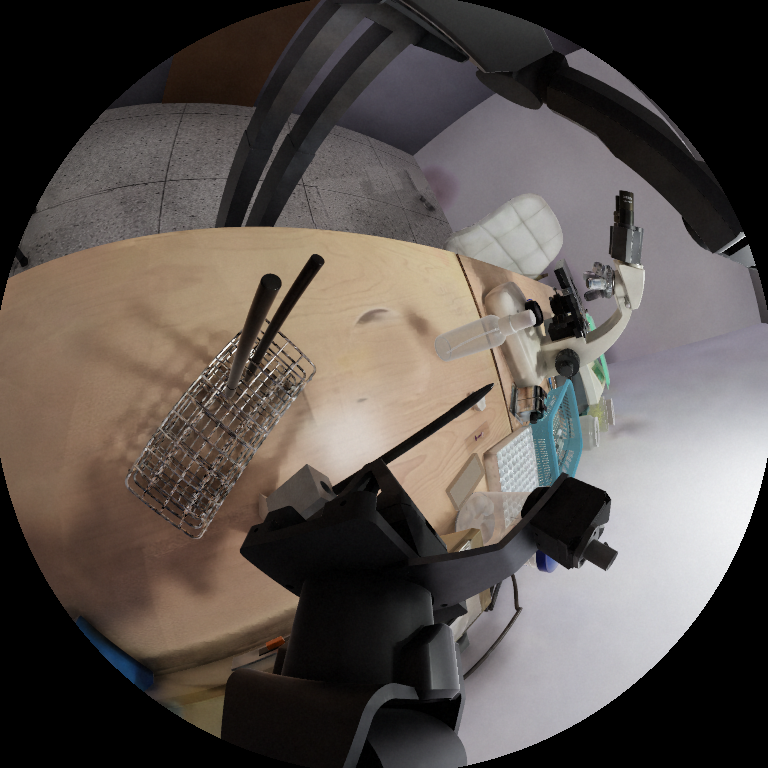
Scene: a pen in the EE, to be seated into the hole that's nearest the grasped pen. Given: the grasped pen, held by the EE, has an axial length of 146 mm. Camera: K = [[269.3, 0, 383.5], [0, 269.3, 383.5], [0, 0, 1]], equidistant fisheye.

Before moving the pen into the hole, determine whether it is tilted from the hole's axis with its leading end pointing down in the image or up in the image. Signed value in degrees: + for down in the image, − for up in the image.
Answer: -7.8

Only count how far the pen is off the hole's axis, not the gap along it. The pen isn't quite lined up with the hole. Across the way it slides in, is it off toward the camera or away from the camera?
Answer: away

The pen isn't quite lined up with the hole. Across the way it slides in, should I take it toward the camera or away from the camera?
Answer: toward

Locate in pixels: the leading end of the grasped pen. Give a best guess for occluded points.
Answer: (334, 491)

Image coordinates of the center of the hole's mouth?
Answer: (325, 487)

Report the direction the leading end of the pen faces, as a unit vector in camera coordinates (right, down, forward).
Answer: [-0.83, 0.55, -0.06]

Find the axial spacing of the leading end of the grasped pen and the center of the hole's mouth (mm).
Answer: 1.0 mm

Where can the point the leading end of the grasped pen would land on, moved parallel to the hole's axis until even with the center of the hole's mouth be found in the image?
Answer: (333, 492)

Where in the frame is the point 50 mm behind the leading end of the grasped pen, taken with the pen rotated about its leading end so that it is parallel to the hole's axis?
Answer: (385, 449)
